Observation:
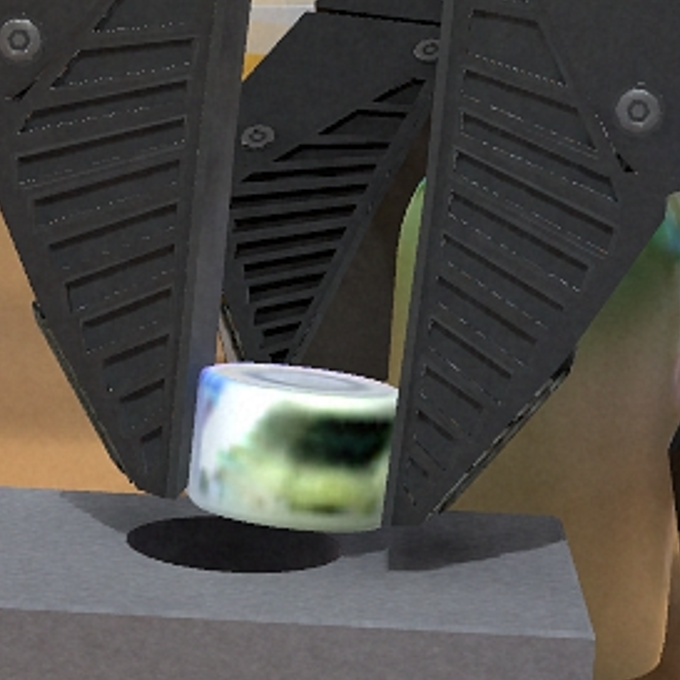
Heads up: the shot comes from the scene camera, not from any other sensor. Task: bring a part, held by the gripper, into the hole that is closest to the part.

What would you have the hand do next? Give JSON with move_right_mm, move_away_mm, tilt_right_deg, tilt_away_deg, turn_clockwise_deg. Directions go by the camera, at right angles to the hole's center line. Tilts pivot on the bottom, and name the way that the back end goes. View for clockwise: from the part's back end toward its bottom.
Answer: {"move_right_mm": -5.6, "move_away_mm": -3.6, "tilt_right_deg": -4, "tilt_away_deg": -5, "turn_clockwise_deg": 0}
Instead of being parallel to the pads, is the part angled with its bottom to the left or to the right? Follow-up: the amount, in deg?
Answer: 1 degree left
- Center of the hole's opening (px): [234, 544]
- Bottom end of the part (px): [287, 513]
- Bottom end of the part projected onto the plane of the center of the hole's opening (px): [286, 538]
